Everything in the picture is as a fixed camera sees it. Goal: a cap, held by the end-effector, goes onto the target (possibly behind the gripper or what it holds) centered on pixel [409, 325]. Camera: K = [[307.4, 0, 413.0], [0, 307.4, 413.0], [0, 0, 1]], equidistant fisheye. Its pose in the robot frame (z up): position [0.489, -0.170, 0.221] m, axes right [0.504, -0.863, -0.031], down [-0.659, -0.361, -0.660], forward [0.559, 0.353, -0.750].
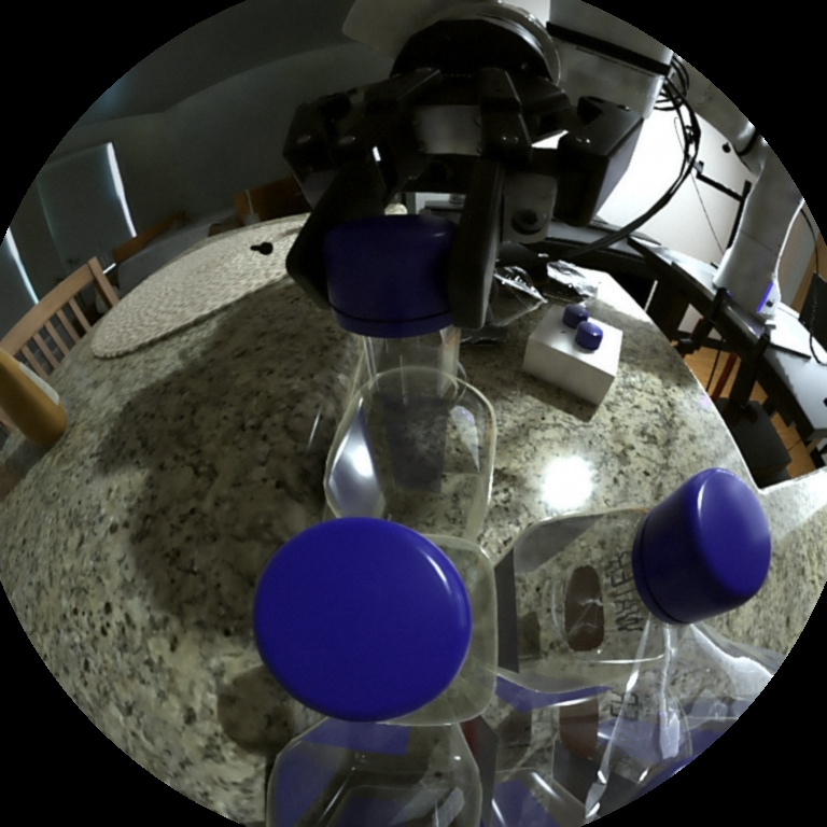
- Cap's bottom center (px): [397, 305]
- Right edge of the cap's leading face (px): [462, 303]
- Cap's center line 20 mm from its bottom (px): [394, 222]
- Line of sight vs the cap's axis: 65°
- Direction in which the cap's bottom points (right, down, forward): [0.02, 0.70, 0.71]
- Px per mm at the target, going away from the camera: 2.1
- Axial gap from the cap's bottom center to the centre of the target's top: 7.1 mm
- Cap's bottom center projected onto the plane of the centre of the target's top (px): [399, 330]
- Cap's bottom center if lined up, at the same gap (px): [408, 300]
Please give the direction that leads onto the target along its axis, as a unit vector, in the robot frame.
[0.00, 0.00, -1.00]
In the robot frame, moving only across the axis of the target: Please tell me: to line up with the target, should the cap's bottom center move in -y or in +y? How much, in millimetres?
-y, 1.2 mm
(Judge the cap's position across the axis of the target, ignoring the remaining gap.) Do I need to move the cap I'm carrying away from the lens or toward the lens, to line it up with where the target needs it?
I need to move it away from the lens.
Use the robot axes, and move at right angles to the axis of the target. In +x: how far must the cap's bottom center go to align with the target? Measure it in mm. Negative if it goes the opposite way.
+3.0
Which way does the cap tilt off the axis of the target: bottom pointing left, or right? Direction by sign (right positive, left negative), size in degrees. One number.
-1
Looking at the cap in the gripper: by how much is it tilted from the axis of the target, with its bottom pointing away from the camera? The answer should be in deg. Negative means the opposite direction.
-3
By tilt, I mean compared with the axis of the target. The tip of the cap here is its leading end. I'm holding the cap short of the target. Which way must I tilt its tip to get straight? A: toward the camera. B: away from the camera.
B
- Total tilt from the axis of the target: 3°
